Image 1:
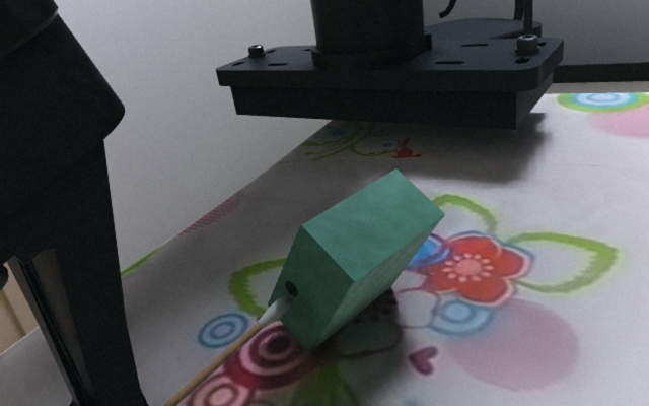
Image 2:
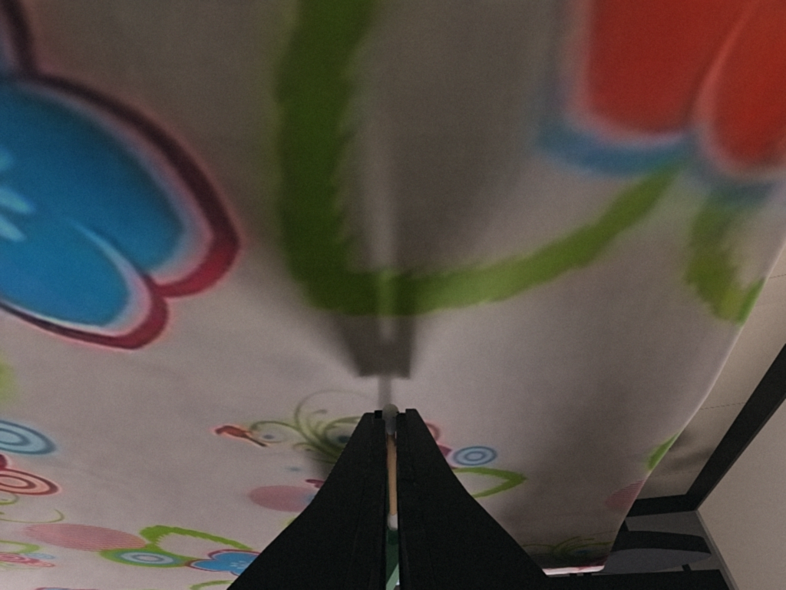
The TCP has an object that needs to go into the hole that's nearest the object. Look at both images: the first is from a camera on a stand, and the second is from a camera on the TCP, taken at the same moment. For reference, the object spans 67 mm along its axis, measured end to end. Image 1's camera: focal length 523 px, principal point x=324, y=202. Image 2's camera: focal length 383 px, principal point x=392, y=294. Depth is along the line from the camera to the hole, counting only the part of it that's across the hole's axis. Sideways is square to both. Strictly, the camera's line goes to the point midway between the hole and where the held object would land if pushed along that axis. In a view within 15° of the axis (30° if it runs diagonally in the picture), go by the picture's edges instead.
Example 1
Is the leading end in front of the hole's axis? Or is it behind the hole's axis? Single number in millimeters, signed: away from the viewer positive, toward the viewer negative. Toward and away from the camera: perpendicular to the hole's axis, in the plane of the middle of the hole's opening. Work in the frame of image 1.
2
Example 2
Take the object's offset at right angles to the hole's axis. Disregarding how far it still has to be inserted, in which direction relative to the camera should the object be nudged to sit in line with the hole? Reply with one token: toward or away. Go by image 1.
toward
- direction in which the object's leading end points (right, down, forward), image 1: [0.66, -0.52, 0.55]
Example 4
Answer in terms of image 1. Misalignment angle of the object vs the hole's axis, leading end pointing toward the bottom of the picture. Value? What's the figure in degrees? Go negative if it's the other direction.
-6
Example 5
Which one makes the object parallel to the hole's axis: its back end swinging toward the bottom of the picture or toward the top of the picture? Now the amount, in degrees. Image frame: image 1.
6 degrees up
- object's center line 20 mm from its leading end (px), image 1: x=237, y=345
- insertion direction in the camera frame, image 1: [0.69, -0.41, 0.60]
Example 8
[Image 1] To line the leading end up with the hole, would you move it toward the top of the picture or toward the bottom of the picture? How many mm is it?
2 mm up
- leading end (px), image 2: x=393, y=527
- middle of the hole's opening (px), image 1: x=291, y=289
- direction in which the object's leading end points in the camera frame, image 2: [0.01, 0.79, 0.62]
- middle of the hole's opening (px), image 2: x=393, y=536
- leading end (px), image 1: x=290, y=297
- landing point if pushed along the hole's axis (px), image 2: x=393, y=527
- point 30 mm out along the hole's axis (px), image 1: x=201, y=351
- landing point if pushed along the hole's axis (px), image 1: x=292, y=296
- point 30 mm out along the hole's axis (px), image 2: x=394, y=508
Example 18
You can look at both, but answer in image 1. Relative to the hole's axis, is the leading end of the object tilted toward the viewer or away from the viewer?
toward
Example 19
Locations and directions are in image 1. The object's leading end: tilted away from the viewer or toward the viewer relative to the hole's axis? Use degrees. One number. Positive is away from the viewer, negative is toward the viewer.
-4
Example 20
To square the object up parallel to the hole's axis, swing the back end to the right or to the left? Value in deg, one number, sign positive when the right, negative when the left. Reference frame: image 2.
1
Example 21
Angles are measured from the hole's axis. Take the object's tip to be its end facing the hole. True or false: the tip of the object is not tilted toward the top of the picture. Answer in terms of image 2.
True
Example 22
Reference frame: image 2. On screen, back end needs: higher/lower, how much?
Lower, 7°
